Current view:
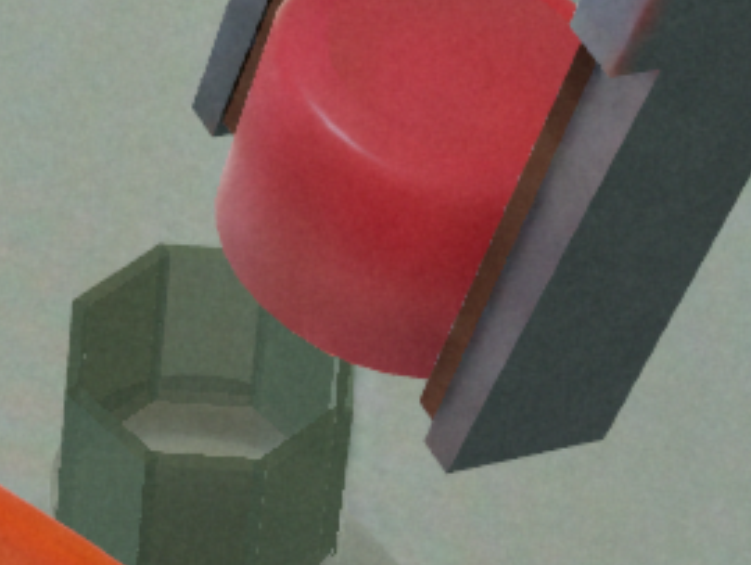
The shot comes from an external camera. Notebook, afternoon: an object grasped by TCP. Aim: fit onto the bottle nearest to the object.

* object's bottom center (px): (391, 258)
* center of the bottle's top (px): (211, 356)
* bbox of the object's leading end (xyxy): [214, 131, 565, 391]
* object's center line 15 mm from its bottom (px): (438, 130)
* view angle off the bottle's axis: 40°
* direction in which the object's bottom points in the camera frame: [-0.27, 0.75, 0.61]
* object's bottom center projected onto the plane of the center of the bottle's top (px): (381, 330)
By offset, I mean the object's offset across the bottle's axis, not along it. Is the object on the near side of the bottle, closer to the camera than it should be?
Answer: No
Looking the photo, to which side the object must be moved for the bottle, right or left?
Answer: Left
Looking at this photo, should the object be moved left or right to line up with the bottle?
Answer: It should be moved left.
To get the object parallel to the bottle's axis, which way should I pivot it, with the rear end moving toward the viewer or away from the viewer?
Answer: toward
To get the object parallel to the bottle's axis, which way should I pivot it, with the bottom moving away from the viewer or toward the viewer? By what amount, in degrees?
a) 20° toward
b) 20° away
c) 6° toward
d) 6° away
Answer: d
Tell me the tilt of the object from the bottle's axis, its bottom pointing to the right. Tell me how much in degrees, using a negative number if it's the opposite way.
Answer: -10
